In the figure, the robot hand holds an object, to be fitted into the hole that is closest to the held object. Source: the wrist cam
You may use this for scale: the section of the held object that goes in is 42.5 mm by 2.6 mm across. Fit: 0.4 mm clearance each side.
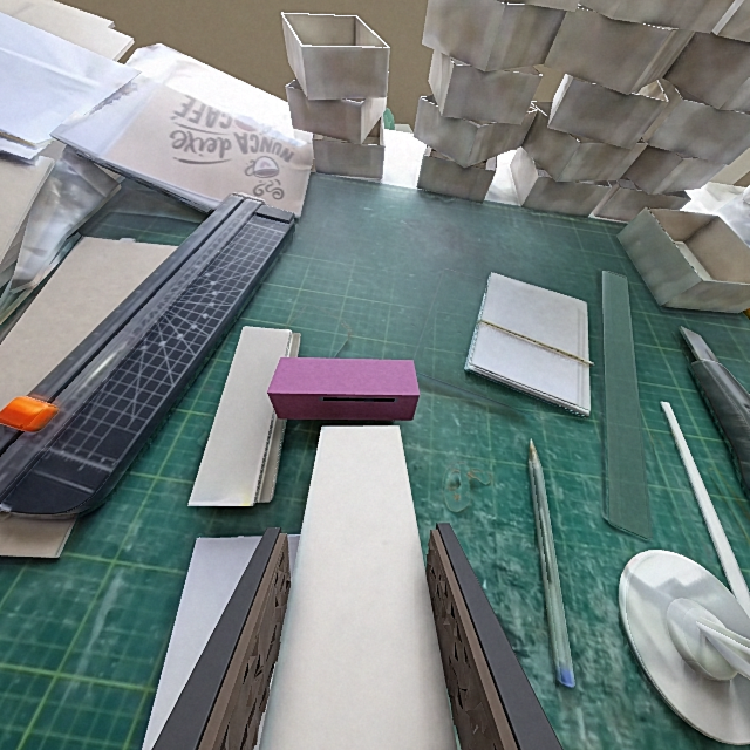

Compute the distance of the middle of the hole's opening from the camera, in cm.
14.6 cm

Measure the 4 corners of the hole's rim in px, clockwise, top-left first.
(322, 397), (394, 398), (394, 401), (322, 400)

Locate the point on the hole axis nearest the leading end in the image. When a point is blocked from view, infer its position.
(357, 425)

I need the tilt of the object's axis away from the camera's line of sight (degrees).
43°

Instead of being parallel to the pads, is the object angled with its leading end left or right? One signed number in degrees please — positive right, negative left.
0

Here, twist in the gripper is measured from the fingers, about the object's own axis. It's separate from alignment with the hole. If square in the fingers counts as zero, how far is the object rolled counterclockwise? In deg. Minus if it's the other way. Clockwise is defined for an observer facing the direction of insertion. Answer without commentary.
1

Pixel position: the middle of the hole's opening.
(358, 399)

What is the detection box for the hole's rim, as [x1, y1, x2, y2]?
[322, 397, 394, 401]

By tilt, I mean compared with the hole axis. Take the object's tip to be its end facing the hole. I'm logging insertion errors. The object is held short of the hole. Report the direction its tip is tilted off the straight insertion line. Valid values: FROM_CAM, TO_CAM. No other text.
FROM_CAM

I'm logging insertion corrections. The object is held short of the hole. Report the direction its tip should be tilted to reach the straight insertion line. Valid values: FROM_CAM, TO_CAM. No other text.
TO_CAM

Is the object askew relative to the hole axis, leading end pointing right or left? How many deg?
left, 1°

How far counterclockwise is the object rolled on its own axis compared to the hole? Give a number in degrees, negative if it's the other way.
1

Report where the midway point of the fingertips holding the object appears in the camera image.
(359, 562)

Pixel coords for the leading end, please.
(360, 426)
